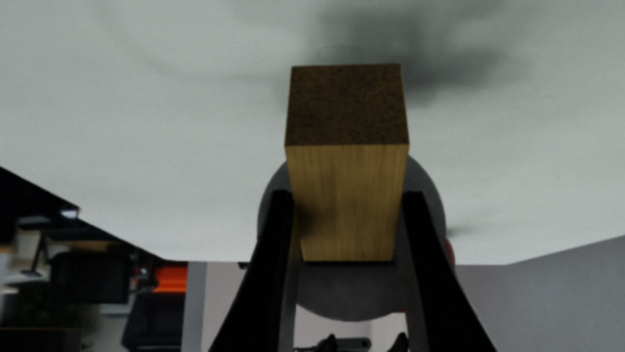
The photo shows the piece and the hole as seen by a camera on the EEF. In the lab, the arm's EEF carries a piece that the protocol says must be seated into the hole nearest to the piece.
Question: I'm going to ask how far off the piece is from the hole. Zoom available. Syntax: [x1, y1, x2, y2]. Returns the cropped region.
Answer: [170, 0, 490, 320]
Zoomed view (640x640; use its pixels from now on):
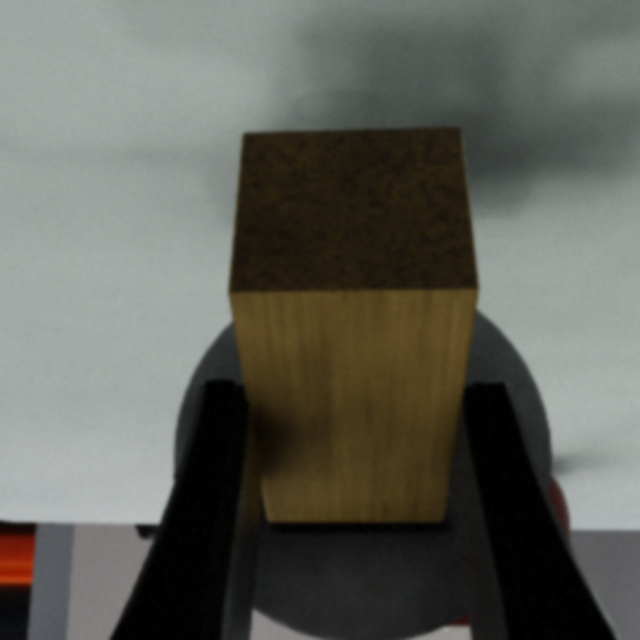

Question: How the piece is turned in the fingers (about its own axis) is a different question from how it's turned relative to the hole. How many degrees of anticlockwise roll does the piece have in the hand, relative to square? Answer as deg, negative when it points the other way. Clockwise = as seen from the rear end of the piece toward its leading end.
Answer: -1.0

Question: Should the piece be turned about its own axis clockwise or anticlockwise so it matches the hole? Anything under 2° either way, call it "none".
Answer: none

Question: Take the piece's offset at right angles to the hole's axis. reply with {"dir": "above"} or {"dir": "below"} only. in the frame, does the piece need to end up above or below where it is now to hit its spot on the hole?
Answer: {"dir": "above"}

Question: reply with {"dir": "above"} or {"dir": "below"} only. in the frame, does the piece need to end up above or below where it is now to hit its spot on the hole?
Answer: {"dir": "above"}

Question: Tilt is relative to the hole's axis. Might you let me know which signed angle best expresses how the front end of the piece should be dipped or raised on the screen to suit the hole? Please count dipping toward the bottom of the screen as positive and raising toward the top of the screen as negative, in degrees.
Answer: -20.2°
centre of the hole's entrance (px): [360, 446]
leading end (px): [354, 449]
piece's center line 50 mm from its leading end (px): [352, 250]
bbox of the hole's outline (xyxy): [270, 363, 454, 533]
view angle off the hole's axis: 10.7°
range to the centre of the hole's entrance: 17.5 cm
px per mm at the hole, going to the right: 5.6
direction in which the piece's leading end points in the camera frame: [0.06, 0.59, 0.80]

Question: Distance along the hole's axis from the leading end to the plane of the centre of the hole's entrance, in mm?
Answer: Unclear when looking along the axis: probably 4 to 23 mm. A side view would settle it.
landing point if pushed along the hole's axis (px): [354, 457]
